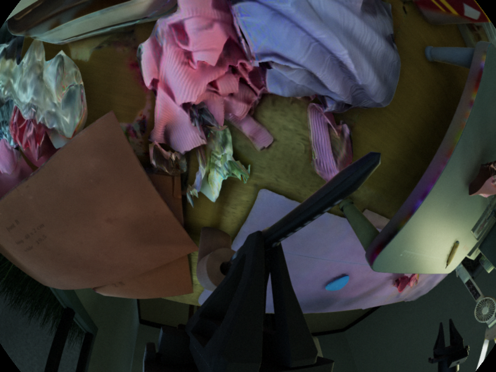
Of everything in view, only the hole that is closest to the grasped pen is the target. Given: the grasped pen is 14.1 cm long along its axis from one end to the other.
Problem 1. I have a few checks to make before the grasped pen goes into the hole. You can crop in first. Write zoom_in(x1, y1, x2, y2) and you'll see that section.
zoom_in(180, 210, 280, 310)
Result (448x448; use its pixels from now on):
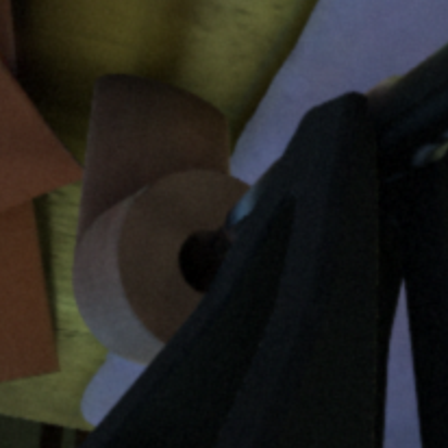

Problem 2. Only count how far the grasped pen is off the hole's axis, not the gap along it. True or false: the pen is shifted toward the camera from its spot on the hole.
False

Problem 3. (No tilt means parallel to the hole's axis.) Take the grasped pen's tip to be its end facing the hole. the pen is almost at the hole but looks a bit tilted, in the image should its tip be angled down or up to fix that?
its tip should be angled up.

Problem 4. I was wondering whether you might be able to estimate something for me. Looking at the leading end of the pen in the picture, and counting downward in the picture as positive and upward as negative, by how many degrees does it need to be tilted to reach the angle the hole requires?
-4.5°

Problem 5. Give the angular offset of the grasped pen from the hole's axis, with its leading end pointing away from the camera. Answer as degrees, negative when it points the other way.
0.3

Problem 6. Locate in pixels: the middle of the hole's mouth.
[210, 263]

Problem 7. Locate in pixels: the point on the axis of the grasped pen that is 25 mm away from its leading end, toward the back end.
[281, 206]

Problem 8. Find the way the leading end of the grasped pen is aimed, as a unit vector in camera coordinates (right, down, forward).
[-0.46, 0.55, 0.69]

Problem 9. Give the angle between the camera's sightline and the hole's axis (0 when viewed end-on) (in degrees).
26.1

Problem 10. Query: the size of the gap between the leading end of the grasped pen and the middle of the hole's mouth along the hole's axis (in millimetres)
2.5

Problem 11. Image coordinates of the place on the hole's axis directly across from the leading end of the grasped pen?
[216, 261]

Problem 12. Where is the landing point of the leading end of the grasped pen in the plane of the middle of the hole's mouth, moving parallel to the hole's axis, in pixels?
[217, 244]

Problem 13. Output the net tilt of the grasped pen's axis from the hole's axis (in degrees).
4.5
